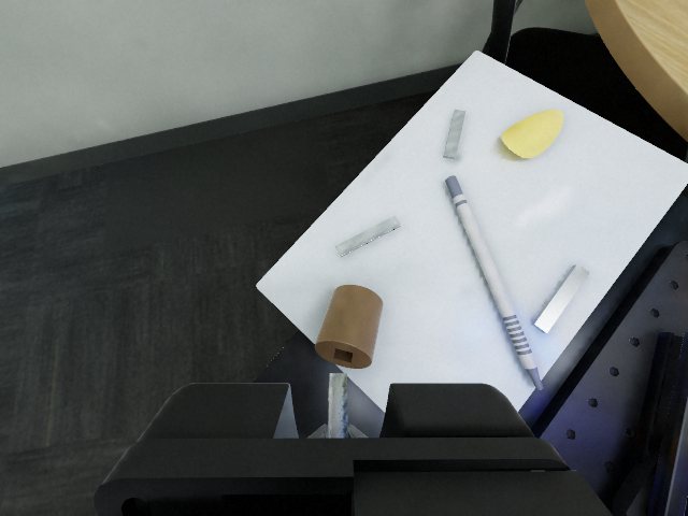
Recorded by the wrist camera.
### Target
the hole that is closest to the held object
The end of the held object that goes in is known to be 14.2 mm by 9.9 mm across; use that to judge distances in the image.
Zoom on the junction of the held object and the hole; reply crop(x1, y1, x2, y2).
crop(270, 340, 390, 460)
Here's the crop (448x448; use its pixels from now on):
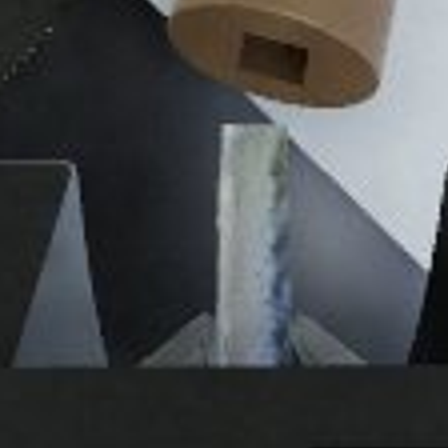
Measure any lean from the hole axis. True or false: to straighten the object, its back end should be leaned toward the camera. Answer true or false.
false
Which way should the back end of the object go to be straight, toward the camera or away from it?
Away from the camera, by 6°.
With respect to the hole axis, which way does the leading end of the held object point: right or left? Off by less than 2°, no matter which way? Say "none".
Left
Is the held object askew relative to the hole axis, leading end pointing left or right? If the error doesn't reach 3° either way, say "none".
Left
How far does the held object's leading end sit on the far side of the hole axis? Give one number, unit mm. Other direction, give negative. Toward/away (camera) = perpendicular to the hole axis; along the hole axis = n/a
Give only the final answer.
-2.6
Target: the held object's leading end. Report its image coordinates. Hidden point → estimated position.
[252, 141]
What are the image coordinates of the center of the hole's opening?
[271, 59]
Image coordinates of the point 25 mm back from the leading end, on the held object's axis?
[251, 321]
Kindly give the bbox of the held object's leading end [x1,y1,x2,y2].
[220, 122, 287, 160]
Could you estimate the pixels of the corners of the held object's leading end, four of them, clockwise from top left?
[222, 122], [287, 123], [281, 160], [220, 159]
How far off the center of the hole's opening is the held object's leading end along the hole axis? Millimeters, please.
14.5 mm
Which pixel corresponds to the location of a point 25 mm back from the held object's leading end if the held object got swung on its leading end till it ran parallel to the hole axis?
[205, 317]
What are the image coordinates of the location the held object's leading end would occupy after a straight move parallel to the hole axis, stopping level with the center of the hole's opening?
[276, 54]
